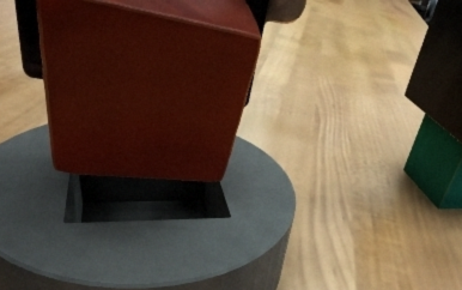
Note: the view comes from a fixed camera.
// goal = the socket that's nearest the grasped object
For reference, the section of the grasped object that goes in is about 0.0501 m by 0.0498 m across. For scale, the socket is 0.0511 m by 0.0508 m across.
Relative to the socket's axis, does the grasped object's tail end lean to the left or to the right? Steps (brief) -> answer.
Leading end at (139, 129)
30 mm back along its center line: (146, 46)
If it were straight, that would be at (135, 37)
The difference has a component of 11.1 px to the right
At about 3.62 px/mm, that's 11.1 / 3.62 = 3.1 mm
Its tail end leans asin(3.1 / 30) = 6° that way, so its leading end points to the left
So: right

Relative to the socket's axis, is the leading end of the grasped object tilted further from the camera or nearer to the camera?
further

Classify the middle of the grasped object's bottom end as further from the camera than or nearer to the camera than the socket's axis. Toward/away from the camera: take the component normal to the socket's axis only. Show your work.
Leading end at (139, 129), socket at (148, 177)
Gap along the axis ≈ 16.4 mm
Pushed straight in, it lands at (141, 171)
Its miss has a component of 6.4 px further from the camera
Scale that way ≈ 1.45 px/mm
Offset = 6.4 / 1.45 = 4.4 mm
So: further

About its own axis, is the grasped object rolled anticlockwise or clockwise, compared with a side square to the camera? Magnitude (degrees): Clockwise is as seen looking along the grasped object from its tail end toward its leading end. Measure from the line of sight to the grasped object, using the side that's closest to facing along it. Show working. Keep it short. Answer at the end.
Across its leading end, its midline runs from (56, 121) to (211, 137)
Square to the camera, that would run from (57, 115) to (211, 141)
So it's rolled about 6° anticlockwise
So: anticlockwise, 6°

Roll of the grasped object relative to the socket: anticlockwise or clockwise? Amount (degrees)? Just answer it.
anticlockwise, 1°
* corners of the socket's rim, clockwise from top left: (73, 141), (207, 145), (231, 217), (62, 223)
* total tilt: 12°
